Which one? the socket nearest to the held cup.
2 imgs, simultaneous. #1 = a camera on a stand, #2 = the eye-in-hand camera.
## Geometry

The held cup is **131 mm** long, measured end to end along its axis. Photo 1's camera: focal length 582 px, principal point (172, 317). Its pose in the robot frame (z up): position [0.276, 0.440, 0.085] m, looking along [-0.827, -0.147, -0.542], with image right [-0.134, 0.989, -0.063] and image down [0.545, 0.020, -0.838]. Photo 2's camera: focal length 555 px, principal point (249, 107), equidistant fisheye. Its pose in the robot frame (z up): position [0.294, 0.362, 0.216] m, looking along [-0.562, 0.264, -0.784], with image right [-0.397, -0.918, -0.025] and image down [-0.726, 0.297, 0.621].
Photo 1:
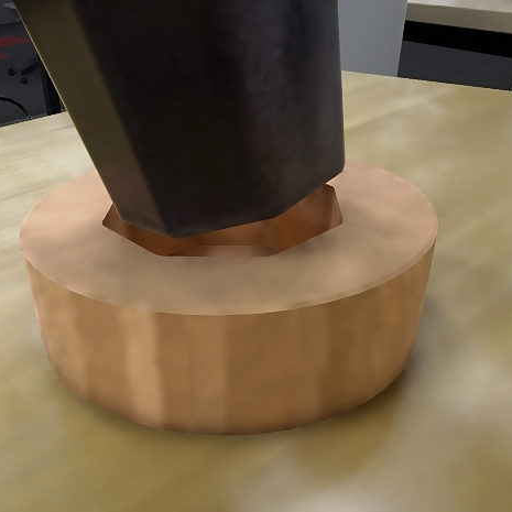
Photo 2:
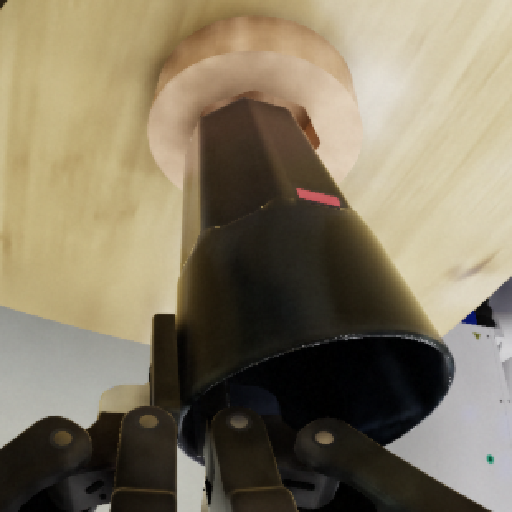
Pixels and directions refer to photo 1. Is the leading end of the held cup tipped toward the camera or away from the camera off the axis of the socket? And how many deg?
3° away
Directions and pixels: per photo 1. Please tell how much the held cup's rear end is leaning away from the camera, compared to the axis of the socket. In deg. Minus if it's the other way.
-3
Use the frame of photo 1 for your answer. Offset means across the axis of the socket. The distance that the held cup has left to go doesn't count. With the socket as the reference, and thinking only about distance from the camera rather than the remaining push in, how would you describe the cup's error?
Closer to the camera than the target
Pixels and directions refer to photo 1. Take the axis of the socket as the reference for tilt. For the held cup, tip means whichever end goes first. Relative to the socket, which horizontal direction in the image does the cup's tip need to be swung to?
Left
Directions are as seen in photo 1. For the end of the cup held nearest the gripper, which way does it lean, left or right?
left
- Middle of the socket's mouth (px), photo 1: (221, 204)
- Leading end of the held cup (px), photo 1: (230, 180)
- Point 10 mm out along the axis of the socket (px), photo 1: (221, 164)
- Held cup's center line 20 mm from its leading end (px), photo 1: (207, 94)
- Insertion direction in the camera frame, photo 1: [0.06, 0.84, 0.54]
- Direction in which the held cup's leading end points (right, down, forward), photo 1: [0.29, 0.78, 0.55]
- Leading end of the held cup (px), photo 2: (245, 149)
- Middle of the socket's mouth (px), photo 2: (254, 143)
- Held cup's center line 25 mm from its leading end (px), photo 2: (254, 183)
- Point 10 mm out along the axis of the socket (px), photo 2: (254, 158)
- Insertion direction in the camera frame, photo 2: [0.02, -0.62, 0.78]
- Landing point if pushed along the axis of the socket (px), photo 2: (245, 137)
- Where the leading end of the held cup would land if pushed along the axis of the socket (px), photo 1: (230, 212)
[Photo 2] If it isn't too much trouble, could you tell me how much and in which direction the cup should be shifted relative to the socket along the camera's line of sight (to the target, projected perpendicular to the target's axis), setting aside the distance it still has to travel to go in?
3.2 mm away from the camera
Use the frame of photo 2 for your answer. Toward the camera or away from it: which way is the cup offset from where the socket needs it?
Toward
